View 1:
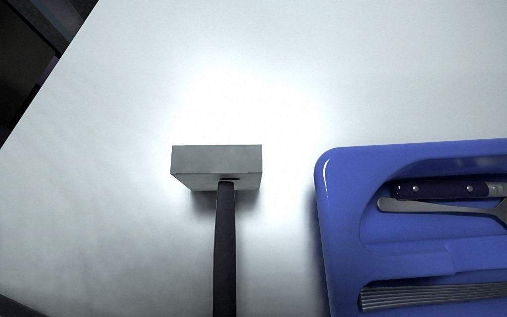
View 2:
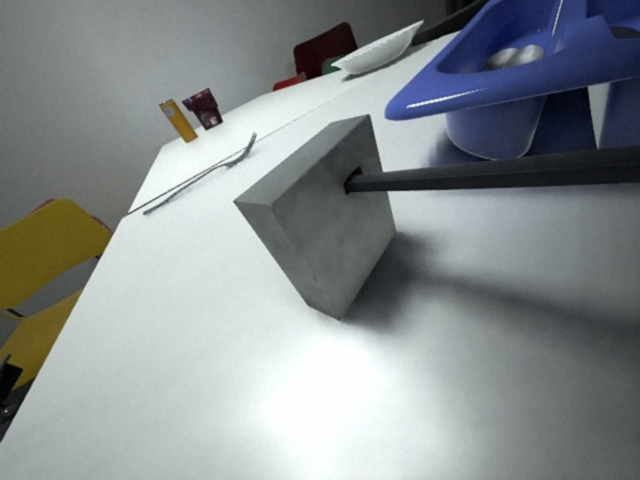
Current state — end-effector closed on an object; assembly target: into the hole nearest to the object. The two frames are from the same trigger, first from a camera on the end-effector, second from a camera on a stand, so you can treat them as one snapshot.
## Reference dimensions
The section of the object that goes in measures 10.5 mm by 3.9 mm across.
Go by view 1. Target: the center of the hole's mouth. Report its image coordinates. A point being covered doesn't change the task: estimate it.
[229, 179]
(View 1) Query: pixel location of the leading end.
[226, 181]
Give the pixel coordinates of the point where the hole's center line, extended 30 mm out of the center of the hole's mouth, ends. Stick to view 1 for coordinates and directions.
[229, 228]
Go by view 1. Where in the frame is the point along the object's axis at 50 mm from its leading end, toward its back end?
[224, 268]
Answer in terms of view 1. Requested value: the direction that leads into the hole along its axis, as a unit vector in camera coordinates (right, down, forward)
[-0.02, -0.96, 0.28]
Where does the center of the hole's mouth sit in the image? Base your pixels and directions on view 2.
[353, 179]
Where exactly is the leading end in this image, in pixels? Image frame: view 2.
[353, 182]
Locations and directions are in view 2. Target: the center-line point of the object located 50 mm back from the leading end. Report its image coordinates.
[573, 165]
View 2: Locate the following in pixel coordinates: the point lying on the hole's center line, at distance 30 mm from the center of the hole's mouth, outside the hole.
[450, 178]
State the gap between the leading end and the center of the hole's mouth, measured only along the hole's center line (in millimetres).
1.4 mm
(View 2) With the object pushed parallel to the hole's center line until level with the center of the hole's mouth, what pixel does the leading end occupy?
[349, 182]
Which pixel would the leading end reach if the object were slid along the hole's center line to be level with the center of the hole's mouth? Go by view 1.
[226, 178]
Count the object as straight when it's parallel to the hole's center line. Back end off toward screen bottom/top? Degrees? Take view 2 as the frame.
Toward screen top, 4°
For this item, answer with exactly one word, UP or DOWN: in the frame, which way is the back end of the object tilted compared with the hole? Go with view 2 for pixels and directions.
UP
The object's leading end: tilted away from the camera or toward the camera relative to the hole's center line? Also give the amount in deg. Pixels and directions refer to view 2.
away, 2 deg
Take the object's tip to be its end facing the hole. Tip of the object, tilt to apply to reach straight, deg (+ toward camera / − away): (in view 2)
2°
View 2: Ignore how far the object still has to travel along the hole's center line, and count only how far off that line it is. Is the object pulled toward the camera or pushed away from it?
pulled
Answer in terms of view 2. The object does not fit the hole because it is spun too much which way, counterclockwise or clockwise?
clockwise
